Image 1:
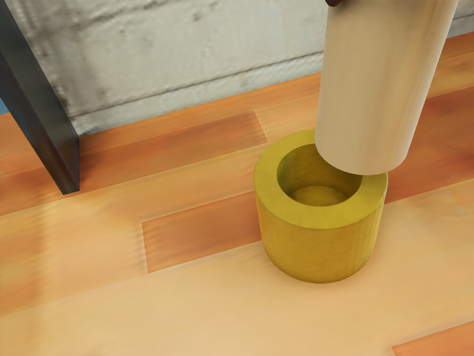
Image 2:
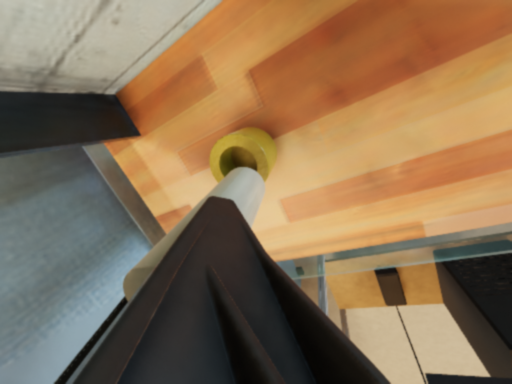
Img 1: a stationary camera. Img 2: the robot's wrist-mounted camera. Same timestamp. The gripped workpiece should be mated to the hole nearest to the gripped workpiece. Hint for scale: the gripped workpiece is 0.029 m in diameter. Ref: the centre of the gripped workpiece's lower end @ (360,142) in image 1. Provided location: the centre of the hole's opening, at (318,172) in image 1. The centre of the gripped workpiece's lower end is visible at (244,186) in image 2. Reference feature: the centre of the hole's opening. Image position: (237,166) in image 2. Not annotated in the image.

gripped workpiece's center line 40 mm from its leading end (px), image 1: (385,26)
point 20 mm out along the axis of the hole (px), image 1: (320,134)
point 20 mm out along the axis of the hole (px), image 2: (228,174)
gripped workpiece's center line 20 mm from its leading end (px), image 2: (236,199)
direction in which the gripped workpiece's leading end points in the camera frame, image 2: [0.20, -0.41, 0.89]
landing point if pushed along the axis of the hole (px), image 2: (253,175)
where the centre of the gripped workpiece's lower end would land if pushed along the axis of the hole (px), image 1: (354,188)
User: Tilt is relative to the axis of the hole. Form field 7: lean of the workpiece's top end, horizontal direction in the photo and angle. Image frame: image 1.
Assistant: Right, 3°
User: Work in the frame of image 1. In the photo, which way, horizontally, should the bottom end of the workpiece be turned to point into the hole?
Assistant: Right
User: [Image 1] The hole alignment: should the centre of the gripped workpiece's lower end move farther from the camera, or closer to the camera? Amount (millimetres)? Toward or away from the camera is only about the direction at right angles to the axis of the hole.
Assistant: farther, 6.3 mm
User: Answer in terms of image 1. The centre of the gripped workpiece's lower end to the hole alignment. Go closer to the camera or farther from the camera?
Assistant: farther
